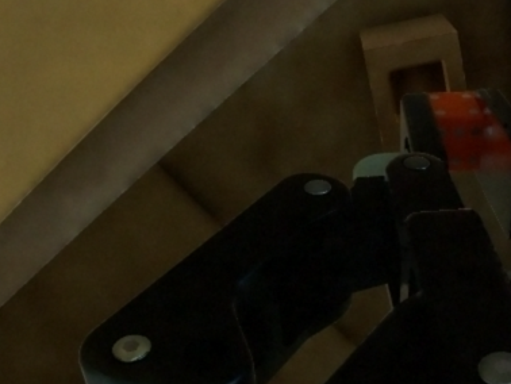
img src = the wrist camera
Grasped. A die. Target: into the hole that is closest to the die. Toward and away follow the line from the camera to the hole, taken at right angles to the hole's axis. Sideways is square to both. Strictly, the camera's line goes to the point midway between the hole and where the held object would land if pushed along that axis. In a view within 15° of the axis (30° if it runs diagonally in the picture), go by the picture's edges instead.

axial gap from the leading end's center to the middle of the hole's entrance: 26.6 mm
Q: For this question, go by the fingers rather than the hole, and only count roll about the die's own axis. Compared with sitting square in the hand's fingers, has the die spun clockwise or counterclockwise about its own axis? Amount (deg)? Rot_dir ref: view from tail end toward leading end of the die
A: clockwise, 0.6 deg
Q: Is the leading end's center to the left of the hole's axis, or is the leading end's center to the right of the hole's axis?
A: right
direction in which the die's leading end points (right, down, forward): [-0.04, -0.41, 0.91]
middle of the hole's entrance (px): (420, 92)
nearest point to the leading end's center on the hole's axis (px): (433, 122)
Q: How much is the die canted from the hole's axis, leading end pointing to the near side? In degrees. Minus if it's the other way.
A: +9.4
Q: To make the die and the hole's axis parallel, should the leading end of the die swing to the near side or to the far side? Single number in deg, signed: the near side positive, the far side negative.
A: -9.4
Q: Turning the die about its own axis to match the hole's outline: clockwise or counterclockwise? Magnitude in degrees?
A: counterclockwise, 11.1 deg
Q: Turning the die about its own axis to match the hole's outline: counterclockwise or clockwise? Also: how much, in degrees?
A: counterclockwise, 11.1 deg
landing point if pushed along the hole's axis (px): (431, 87)
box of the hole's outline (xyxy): [386, 58, 453, 125]
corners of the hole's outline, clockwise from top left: (386, 70), (444, 58), (453, 113), (396, 125)
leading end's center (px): (446, 116)
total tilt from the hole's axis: 9.7 deg
